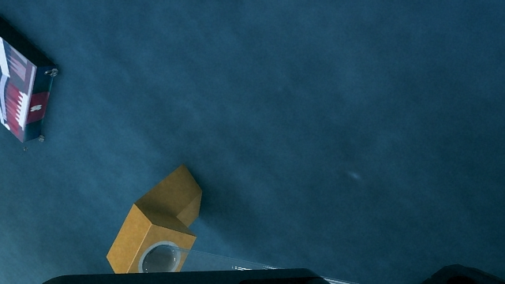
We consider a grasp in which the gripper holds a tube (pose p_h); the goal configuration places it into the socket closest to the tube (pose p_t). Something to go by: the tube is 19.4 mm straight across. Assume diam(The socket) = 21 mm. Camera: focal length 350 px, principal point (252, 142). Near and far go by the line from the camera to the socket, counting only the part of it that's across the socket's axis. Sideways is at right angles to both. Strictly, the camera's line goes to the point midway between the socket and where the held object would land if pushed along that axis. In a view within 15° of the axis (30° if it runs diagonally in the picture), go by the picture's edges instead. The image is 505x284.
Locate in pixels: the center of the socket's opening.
(160, 261)
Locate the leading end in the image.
(159, 262)
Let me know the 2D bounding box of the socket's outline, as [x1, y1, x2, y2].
[142, 244, 177, 278]
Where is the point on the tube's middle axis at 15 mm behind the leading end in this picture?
(175, 266)
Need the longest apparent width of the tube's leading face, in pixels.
38
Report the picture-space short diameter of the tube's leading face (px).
29
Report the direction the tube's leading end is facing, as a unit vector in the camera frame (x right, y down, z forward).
[-0.74, 0.08, 0.67]
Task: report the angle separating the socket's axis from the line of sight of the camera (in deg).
37
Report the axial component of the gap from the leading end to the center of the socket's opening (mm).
5.8
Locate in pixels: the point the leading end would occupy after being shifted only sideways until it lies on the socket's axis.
(164, 266)
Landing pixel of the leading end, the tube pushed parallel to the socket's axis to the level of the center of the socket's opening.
(156, 257)
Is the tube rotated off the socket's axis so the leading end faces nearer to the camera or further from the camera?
further
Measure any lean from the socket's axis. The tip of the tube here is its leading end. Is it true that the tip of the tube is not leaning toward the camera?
Yes
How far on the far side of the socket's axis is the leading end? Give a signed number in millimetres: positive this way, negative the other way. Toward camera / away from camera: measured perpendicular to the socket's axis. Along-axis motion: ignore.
-4.3
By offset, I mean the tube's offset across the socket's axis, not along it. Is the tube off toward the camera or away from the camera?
toward the camera
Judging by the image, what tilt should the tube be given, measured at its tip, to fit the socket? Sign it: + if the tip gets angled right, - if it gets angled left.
19°
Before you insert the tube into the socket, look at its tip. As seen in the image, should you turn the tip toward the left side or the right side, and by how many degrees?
The right side, 19 degrees
